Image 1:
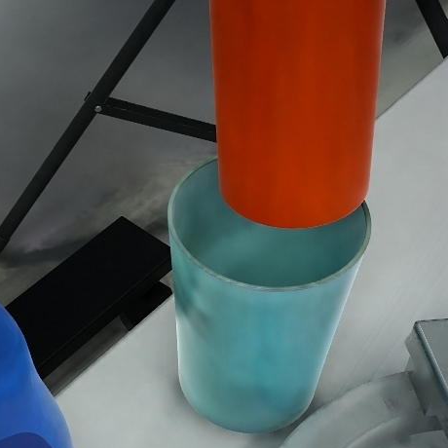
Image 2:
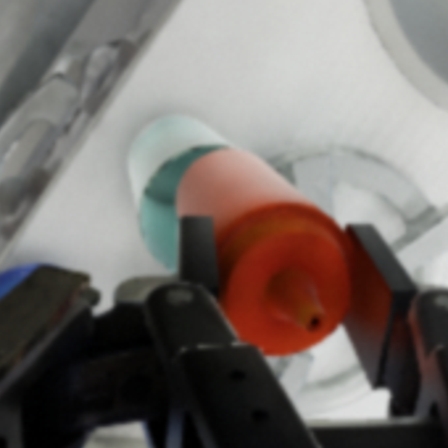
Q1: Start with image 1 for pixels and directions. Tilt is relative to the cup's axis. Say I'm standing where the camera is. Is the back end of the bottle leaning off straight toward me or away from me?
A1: Away

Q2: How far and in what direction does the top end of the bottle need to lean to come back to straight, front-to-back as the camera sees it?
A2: 6° toward the camera

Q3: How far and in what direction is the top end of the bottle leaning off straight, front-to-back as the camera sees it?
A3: 6° away from the camera

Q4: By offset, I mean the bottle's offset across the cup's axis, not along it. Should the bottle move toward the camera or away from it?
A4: toward

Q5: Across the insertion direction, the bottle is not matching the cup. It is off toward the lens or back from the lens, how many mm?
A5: Back from the lens, 6.2 mm.

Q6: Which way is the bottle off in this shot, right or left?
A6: It's off to the right.

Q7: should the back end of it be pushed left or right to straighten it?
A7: right

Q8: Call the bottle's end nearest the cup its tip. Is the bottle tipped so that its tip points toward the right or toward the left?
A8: Its tip points toward the right.

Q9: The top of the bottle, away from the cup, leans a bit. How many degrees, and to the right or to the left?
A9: 6° to the left
